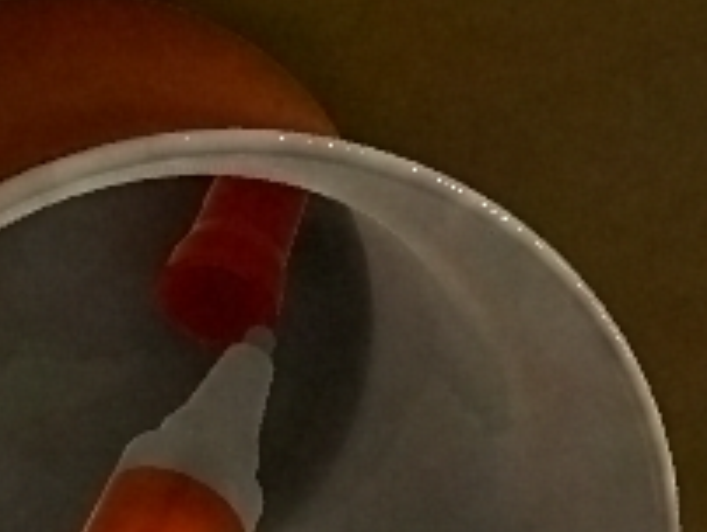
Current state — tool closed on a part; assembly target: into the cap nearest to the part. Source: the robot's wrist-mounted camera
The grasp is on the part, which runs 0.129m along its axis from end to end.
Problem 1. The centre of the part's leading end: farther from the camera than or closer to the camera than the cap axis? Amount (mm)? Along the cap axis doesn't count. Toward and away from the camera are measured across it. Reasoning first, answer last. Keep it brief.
Leading end at (263, 333), cap at (216, 303)
Gap along the axis ≈ 4.4 mm
Pushed straight in, it lands at (272, 307)
Its miss has a component of 16.1 px closer to the camera
Scale that way ≈ 5.51 px/mm
Offset = 16.1 / 5.51 = 2.9 mm
Answer: 2.9 mm closer
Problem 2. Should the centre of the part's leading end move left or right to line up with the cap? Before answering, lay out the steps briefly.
Leading end at (263, 333), cap at (216, 303)
Gap along the axis ≈ 4.4 mm
Pushed straight in, it lands at (272, 307)
Its miss has a component of 54.0 px right
Scale that way ≈ 8.23 px/mm
Offset = 54.0 / 8.23 = 6.6 mm
Answer: left
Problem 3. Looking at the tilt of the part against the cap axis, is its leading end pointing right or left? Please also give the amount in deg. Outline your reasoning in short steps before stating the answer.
Leading end at (263, 333)
20 mm back along its center line: (206, 452)
If it were straight, that would be at (216, 458)
The difference has a component of 11.3 px left
At about 8.93 px/mm, that's 11.3 / 8.93 = 1.3 mm
Its rear end leans asin(1.3 / 20) = 4° that way, so its leading end points right
Answer: 4° right
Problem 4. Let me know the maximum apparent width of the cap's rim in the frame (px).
103
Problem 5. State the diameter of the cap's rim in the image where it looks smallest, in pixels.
69
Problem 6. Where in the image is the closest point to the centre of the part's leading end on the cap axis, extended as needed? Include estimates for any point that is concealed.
(206, 328)
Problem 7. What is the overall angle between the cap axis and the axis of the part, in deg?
4
